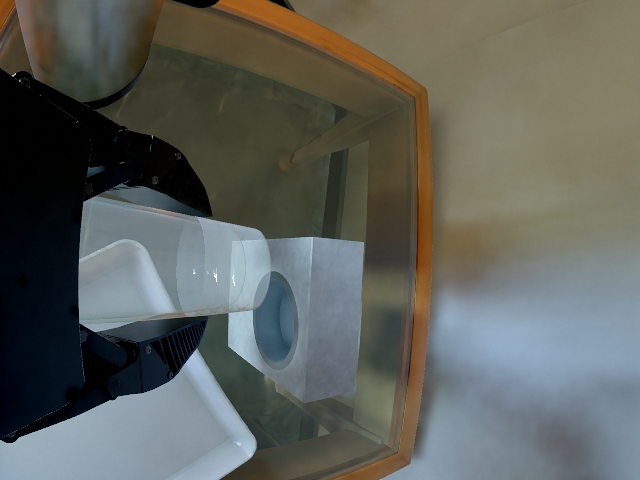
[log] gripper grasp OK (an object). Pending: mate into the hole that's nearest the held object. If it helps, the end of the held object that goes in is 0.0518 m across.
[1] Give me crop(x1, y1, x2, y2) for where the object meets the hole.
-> crop(30, 90, 420, 480)
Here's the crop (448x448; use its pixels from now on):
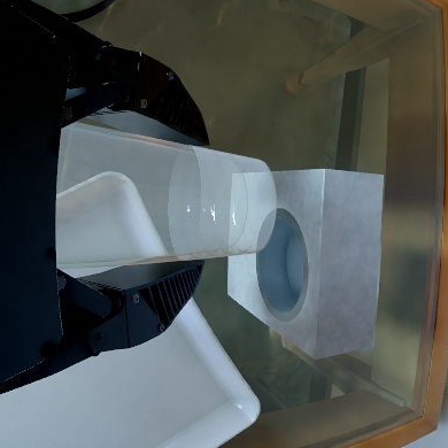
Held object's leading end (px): (254, 206)
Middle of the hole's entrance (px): (278, 265)
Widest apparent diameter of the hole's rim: 96 px
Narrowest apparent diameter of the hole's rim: 44 px
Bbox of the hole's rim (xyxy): [259, 217, 303, 313]
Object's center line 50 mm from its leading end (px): (160, 201)
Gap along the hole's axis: 17.6 mm
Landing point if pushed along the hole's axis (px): (284, 207)
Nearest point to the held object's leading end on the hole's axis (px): (249, 266)
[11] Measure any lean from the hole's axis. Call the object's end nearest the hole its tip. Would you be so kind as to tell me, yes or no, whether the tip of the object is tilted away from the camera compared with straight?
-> Yes
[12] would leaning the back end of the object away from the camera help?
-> yes
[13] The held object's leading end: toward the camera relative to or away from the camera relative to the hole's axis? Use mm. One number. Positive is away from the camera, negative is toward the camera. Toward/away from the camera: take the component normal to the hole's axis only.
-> -7.6
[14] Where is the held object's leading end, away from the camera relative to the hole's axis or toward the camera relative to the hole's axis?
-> Toward
